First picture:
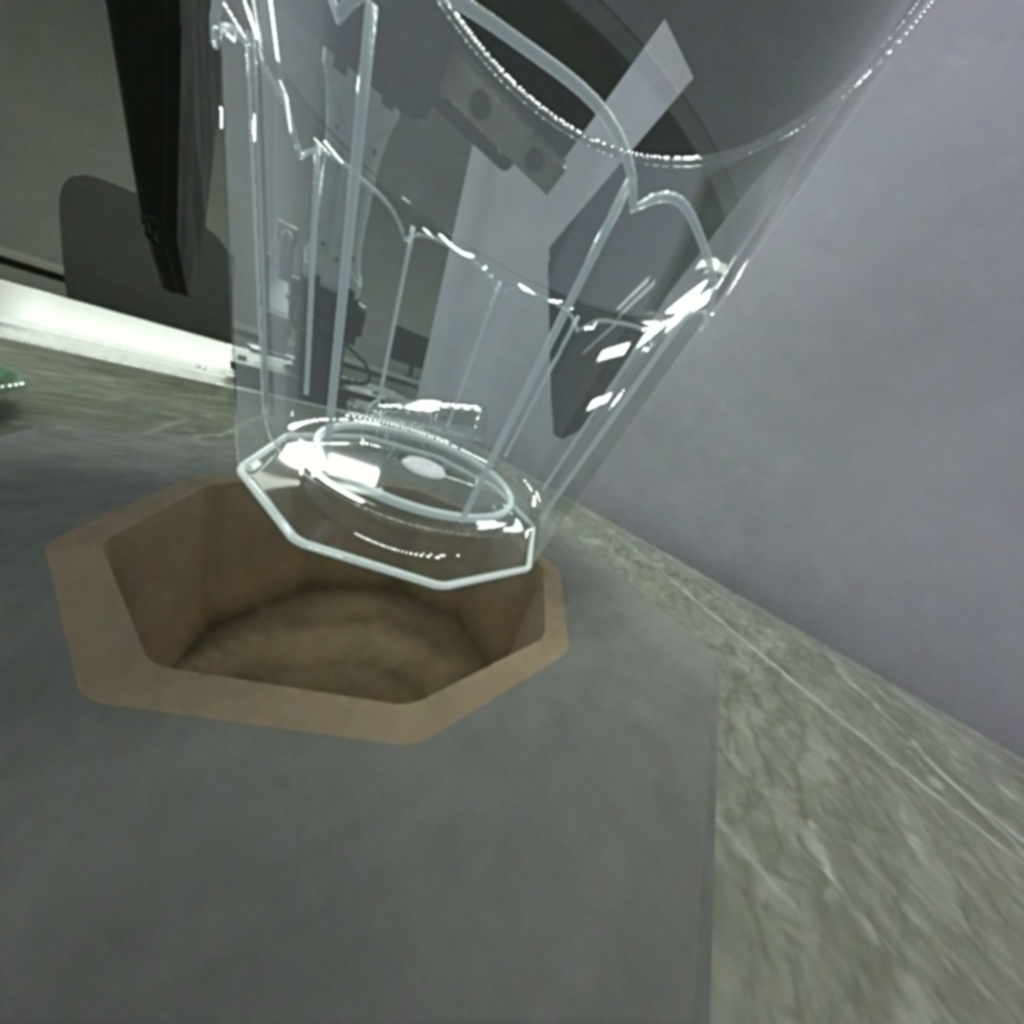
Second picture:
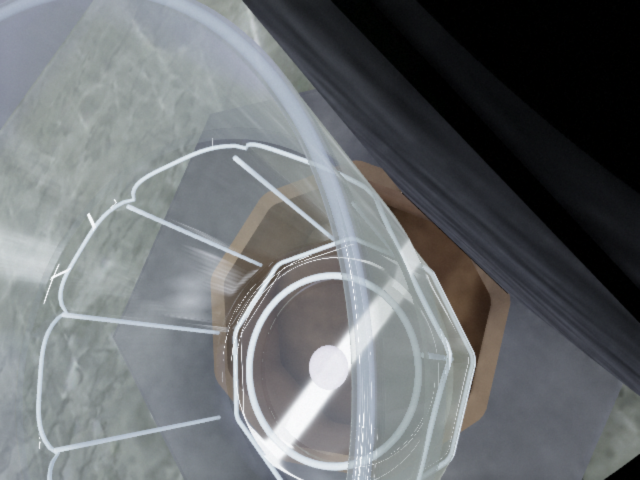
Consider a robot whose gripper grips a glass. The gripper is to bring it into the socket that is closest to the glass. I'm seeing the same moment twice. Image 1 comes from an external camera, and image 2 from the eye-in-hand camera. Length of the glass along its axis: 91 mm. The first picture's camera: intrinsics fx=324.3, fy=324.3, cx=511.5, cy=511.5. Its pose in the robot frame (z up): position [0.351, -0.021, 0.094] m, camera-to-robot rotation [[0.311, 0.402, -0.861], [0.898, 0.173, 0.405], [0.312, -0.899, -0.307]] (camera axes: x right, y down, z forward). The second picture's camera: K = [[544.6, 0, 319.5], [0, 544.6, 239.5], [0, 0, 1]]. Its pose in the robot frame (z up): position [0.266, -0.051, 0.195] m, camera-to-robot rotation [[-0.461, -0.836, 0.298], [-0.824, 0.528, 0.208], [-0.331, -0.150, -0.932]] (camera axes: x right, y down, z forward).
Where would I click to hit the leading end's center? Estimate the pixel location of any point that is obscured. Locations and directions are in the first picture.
(414, 497)
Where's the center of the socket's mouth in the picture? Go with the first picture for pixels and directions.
(384, 542)
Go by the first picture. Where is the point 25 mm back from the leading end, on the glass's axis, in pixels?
(449, 393)
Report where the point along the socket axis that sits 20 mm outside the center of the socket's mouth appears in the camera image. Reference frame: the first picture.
(404, 448)
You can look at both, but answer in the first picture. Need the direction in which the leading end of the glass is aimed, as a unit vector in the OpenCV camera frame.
[-0.40, 0.84, 0.36]
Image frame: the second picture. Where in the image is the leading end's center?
(341, 367)
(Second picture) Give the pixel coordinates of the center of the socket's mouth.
(344, 313)
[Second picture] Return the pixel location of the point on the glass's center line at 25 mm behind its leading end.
(292, 368)
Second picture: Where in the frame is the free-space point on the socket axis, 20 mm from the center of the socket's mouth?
(318, 311)
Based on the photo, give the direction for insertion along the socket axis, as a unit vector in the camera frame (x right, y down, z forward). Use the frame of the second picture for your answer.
[0.33, 0.15, 0.93]
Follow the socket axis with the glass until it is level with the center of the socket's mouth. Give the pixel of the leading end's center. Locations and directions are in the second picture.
(349, 365)
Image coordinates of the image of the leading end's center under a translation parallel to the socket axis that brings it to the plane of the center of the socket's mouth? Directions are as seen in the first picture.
(408, 521)
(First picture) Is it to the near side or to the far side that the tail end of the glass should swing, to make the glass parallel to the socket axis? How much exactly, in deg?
5° to the far side
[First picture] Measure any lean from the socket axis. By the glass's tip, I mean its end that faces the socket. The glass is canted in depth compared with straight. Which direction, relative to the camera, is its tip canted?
Away from the camera
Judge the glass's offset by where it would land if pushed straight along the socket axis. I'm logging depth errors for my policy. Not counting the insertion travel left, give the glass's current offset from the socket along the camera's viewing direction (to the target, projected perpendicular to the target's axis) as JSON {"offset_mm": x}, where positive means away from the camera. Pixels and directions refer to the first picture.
{"offset_mm": 12.4}
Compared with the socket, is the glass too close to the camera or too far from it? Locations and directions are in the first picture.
Too far
